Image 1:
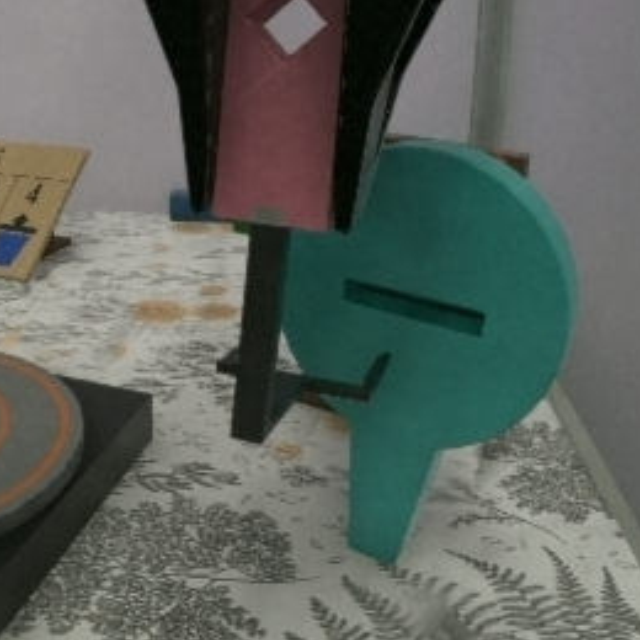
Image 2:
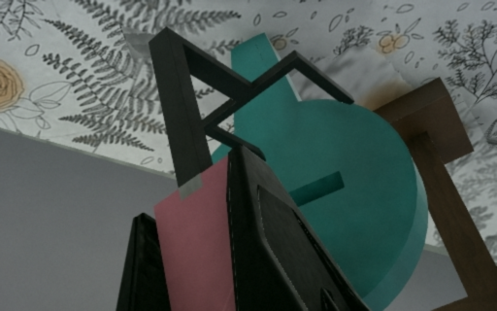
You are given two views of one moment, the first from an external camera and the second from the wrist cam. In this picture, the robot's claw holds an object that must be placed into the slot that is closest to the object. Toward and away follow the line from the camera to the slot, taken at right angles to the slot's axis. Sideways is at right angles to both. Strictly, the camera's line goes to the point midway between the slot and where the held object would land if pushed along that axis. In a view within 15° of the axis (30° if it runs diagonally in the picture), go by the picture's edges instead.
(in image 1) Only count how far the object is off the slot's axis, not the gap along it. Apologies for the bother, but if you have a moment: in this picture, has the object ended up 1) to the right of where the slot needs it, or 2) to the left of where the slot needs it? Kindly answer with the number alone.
2
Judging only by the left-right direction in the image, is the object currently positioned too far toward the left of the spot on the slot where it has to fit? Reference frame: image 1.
Yes
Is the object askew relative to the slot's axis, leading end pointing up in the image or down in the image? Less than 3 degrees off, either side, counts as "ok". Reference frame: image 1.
Down
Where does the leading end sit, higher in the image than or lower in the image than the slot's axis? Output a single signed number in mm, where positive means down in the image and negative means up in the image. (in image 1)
11.1
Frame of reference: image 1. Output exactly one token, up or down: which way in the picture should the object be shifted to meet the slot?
up
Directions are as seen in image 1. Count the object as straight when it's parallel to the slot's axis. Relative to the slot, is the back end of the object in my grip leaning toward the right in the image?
Yes
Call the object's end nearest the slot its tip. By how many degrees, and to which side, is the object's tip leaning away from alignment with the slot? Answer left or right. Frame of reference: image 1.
13 degrees, left
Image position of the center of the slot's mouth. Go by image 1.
[412, 306]
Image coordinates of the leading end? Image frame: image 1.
[322, 345]
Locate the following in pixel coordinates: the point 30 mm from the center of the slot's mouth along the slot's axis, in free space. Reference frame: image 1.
[377, 337]
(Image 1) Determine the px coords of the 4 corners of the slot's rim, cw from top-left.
[345, 277], [485, 313], [481, 337], [343, 300]
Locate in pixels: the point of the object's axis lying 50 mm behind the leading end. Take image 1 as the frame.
[280, 395]
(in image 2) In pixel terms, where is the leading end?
[305, 130]
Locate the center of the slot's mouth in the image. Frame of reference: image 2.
[286, 202]
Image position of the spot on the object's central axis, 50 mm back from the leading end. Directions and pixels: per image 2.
[222, 79]
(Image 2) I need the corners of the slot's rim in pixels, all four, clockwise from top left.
[231, 216], [339, 170], [344, 187], [234, 233]
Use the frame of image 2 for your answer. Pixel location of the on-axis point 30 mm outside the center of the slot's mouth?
[253, 166]
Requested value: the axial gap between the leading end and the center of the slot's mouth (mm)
22.2 mm
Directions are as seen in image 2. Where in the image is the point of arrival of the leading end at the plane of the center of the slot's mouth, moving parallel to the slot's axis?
[325, 160]
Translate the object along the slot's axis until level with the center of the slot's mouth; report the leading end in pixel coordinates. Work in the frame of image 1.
[351, 324]
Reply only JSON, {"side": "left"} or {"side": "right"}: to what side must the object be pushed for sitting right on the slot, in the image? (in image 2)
{"side": "left"}
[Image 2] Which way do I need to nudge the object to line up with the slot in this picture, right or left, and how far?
Left, 24.1 mm
